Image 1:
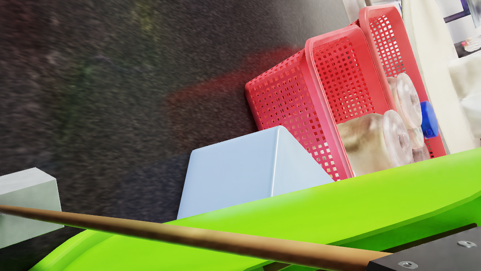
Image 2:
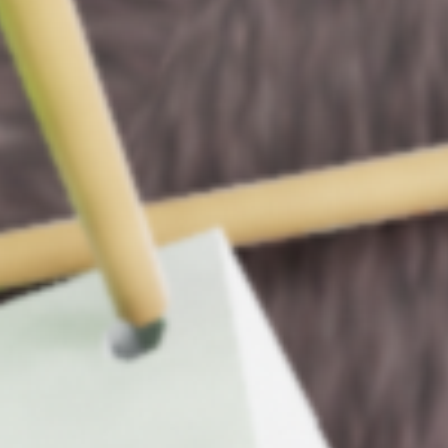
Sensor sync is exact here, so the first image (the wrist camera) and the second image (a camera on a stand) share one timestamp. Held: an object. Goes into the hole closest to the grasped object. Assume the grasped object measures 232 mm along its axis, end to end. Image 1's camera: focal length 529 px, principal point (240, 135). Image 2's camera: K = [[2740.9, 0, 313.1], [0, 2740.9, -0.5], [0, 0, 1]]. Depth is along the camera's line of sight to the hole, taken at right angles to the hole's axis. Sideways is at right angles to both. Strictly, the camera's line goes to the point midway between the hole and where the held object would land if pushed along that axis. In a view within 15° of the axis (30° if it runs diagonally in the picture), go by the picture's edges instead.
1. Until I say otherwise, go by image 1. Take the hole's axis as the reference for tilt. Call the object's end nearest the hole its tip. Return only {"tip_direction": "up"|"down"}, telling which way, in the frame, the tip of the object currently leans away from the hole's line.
{"tip_direction": "down"}
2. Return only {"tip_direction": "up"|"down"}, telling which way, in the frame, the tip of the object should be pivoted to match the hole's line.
{"tip_direction": "up"}
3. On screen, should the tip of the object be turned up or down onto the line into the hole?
up
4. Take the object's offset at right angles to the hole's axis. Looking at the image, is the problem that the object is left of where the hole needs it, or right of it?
It's left of it.
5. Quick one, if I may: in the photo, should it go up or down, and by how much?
Down, 1.4 mm
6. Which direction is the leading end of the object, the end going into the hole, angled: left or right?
left
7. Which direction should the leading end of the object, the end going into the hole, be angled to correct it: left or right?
right
